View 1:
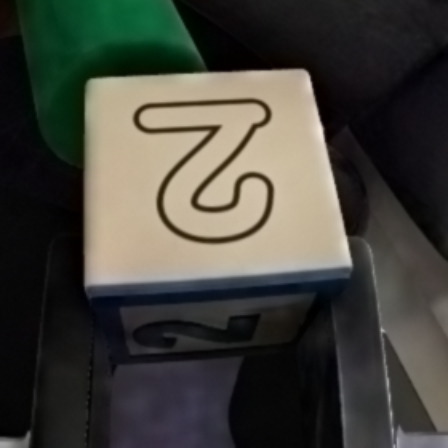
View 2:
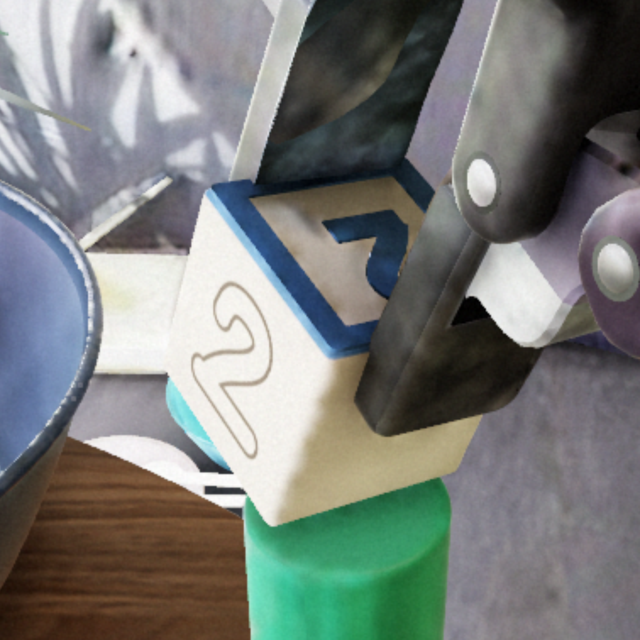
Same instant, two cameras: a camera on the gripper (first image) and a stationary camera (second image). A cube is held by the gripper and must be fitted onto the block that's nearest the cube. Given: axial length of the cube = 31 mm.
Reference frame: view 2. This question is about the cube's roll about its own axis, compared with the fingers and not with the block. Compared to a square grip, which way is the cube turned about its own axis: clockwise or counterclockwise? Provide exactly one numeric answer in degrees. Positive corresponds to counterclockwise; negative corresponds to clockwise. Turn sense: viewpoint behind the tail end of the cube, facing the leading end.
1

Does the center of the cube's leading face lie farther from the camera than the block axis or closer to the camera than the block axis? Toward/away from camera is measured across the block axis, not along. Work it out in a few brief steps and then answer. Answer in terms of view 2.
View 2: leading end at (309, 420), block at (347, 501)
View 1: leading end at (195, 134), block at (128, 112)
Let g be the gap along the axis, d the offset away from view 2's camera, and s the offset to the right in view 2
s ≈ -4.8 mm
In view 2 it looks 11.1 mm out along the axis: 0.73 g + 0.68 d + 0.01 s = 11.1
In view 1 it looks 8.4 mm across the axis (right is positive): 0.75 d - 0.66 s = 8.4
Solving: g = 8.8 mm, d = 7.0 mm
Final answer: farther

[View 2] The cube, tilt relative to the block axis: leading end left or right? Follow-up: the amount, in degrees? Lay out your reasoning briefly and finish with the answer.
Leading end at (309, 420)
30 mm back along its center line: (369, 251)
If it were straight, that would be at (301, 231)
The difference has a component of 67.0 px right
At about 8.2 px/mm, that's 67.0 / 8.2 = 8.2 mm
Its tail end leans asin(8.2 / 30) = 16° that way, so its leading end points left
Final answer: left, 16°

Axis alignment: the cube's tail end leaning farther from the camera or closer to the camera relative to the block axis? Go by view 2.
closer
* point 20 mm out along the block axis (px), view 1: (162, 204)
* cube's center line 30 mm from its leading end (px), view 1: (214, 322)
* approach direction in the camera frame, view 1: [-0.32, -0.66, 0.68]
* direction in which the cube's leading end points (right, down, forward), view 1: [-0.10, -0.82, 0.57]
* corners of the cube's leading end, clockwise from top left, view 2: (158, 365), (344, 324), (458, 474), (268, 531)
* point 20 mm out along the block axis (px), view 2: (344, 386)
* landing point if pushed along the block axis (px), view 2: (311, 468)
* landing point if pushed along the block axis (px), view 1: (178, 98)

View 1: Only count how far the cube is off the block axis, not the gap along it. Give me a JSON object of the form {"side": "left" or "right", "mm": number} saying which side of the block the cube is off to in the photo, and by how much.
{"side": "right", "mm": 8.3}

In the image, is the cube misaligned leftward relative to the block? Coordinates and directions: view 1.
No
